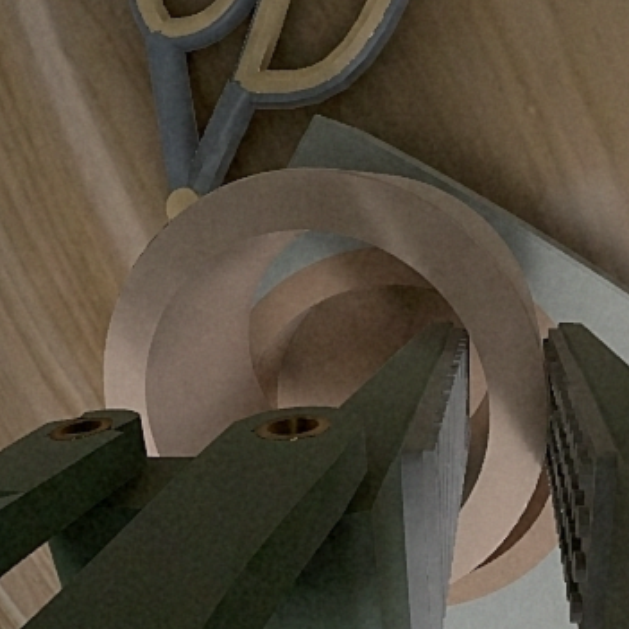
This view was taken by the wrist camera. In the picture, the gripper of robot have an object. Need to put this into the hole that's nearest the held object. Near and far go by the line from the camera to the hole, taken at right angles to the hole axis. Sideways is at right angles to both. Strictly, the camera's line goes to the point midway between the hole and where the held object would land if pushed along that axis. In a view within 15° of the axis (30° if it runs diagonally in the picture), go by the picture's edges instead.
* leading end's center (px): (367, 344)
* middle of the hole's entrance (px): (395, 448)
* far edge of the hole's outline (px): (331, 564)
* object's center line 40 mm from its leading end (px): (321, 397)
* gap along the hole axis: 1.7 mm
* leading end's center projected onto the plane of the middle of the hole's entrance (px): (369, 342)
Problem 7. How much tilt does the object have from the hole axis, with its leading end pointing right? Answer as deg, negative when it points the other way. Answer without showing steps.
1
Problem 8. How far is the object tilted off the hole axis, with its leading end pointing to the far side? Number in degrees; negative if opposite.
0
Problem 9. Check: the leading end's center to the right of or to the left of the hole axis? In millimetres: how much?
left, 18.0 mm
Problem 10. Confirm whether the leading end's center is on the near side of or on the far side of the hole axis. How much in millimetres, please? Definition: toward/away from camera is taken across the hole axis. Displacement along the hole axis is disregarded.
near side, 20.7 mm
